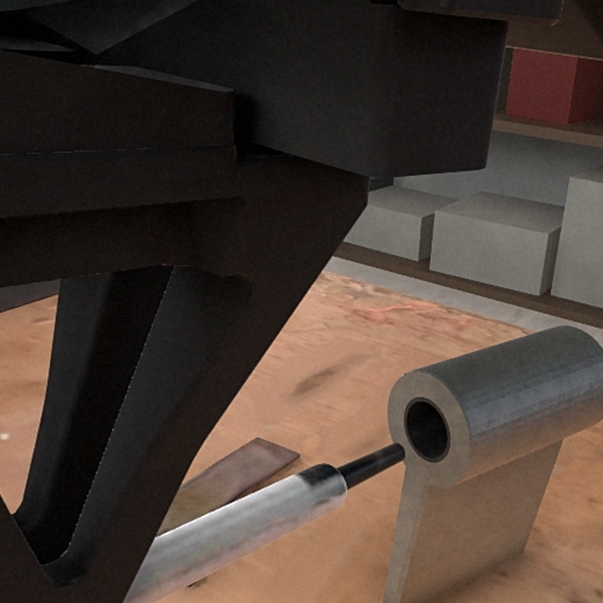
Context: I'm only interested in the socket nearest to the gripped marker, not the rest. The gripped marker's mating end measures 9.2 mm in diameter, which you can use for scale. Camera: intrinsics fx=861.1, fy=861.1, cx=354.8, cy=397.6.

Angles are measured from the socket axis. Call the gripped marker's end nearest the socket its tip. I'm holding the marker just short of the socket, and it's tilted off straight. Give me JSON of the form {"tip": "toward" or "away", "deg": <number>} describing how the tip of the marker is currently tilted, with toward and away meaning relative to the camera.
{"tip": "away", "deg": 3}
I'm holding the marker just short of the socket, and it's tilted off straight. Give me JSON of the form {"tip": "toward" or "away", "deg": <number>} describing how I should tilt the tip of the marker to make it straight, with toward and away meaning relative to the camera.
{"tip": "toward", "deg": 3}
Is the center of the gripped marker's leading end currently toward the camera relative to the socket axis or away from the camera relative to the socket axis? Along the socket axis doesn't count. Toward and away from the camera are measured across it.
away
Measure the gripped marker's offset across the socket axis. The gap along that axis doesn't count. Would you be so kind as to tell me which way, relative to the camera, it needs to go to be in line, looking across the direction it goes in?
Toward the camera
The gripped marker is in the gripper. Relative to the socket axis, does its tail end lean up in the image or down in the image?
down
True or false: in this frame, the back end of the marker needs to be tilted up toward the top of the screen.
True
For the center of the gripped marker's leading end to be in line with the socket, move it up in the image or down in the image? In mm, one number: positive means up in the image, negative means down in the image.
2.2
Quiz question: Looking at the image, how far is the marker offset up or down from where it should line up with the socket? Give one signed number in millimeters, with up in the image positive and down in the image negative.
-2.2 mm
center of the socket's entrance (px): (426, 429)
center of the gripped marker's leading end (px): (400, 450)
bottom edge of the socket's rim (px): (437, 458)
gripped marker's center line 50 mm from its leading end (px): (192, 551)
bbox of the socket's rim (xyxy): [406, 401, 447, 458]
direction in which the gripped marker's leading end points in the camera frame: [0.72, -0.30, 0.63]
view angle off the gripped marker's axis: 50 degrees
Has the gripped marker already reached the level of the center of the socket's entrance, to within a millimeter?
no
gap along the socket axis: 6.8 mm
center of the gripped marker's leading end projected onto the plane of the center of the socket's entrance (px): (424, 441)
